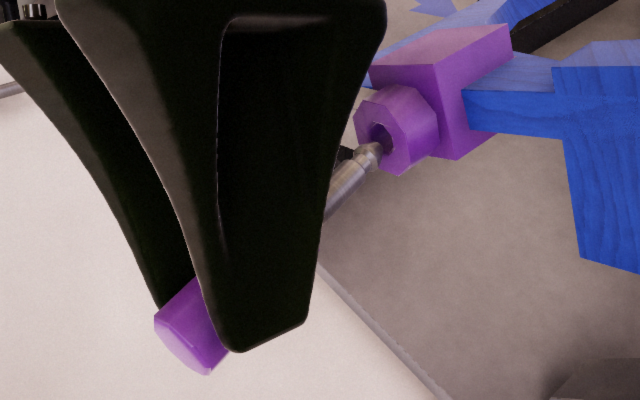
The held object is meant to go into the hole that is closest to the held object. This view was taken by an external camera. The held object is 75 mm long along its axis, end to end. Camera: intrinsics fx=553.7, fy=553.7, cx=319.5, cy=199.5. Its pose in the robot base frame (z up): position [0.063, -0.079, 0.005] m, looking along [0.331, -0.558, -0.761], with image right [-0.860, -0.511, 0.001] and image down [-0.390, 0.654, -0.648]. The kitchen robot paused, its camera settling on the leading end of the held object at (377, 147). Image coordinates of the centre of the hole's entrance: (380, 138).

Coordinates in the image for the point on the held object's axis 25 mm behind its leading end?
(324, 201)
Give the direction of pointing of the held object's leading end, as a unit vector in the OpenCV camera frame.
[0.60, -0.60, 0.53]
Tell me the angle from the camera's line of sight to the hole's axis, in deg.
57
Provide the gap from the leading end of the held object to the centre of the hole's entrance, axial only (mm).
2.0
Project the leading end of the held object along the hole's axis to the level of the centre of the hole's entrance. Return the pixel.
(382, 144)
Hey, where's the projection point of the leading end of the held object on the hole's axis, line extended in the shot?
(375, 141)
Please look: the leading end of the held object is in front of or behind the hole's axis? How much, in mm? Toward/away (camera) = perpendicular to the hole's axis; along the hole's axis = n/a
0.5 mm behind
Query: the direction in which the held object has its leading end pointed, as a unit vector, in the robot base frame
[-0.11, -0.99, -0.01]
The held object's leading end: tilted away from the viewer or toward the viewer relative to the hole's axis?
away
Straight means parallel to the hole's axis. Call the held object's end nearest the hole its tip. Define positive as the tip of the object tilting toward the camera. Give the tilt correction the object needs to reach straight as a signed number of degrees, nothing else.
9
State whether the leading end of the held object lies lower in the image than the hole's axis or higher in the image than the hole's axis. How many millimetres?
1.7 mm lower
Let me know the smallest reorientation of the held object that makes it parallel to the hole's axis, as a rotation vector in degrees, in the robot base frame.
[-2, 0, -13]
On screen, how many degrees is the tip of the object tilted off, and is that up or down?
10°, up
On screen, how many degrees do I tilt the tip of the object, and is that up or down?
10°, down
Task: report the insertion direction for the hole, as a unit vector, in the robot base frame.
[-0.32, -0.95, 0.02]
